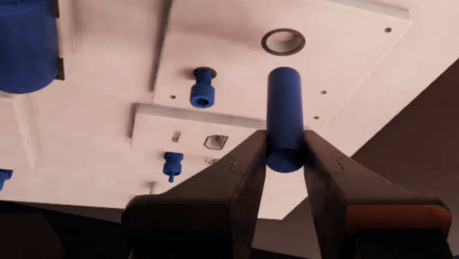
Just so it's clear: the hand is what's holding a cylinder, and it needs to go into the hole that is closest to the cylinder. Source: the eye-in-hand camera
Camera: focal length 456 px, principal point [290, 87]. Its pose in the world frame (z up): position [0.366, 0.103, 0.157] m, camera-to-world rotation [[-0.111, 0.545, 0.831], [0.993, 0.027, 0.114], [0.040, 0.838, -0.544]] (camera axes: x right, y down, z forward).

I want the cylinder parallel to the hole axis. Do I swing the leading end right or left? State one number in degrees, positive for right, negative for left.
-1
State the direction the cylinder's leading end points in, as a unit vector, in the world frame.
[0.23, 0.05, -0.97]
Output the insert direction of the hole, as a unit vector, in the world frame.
[0.00, 0.00, -1.00]
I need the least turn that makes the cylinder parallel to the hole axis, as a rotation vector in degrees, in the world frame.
[-3, 13, 0]
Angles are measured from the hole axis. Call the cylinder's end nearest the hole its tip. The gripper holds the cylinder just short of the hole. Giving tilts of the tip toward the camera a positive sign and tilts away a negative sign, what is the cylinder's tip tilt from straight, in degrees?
-13°
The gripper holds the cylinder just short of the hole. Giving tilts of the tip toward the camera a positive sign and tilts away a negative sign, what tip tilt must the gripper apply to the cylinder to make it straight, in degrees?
+13°
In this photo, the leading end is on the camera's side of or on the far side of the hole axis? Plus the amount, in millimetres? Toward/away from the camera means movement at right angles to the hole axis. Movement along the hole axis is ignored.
2.3 mm to the far side
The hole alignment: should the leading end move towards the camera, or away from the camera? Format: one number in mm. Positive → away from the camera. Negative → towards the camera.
-2.3
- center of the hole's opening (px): [283, 42]
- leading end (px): [284, 78]
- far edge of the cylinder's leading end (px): [284, 90]
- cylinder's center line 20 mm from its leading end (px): [284, 109]
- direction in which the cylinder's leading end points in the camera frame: [-0.01, -0.69, 0.72]
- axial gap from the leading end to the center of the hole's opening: 19.9 mm
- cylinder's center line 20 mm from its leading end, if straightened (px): [285, 115]
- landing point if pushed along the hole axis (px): [283, 45]
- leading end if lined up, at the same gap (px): [284, 75]
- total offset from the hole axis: 2.3 mm
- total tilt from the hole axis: 14 degrees
